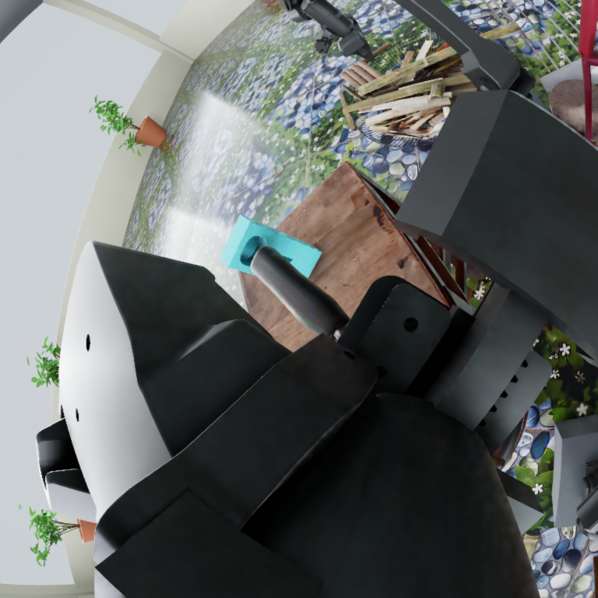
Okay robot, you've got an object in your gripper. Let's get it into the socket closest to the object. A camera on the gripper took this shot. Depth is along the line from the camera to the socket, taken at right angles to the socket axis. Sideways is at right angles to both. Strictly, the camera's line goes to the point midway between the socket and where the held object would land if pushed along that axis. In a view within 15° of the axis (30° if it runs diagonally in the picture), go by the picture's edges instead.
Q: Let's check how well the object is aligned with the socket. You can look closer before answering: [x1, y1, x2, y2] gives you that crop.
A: [210, 210, 350, 350]
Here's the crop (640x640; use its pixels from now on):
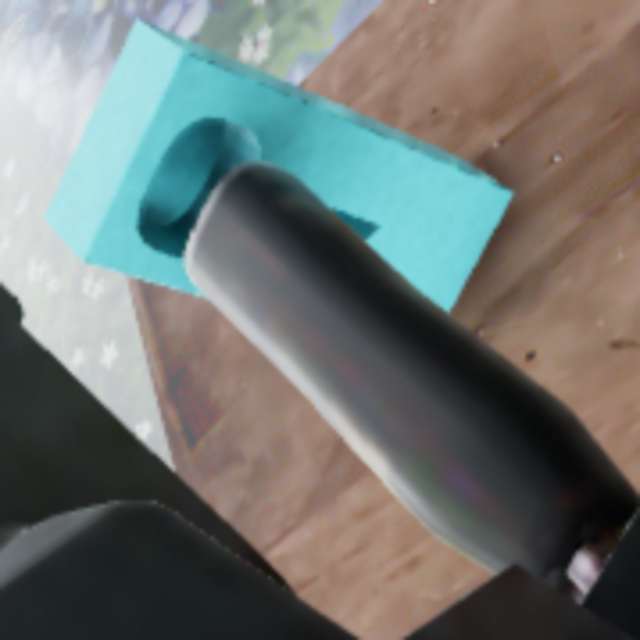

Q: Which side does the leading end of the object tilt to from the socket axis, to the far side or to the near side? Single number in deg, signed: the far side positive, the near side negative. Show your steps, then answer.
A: If it were straight, the object would be seen about 38° from end-on
It's seen about 30° from end-on
Its rear end leans 38 - 30 = 8° to the near side, so its leading end points to the far side
Final answer: 8

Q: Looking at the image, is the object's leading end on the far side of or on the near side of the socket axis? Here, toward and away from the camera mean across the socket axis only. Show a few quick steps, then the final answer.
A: Leading end at (242,227), socket at (199,189)
Gap along the axis ≈ 14.1 mm
Pushed straight in, it lands at (211,200)
Its miss has a component of 15.4 px to the far side
Scale that way ≈ 3.88 px/mm
Offset = 15.4 / 3.88 = 4.0 mm
Final answer: Far side
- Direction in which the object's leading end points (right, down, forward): [-0.46, -0.45, 0.77]
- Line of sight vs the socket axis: 36 degrees
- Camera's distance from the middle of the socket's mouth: 29.0 cm
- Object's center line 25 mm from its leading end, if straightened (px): (304,280)
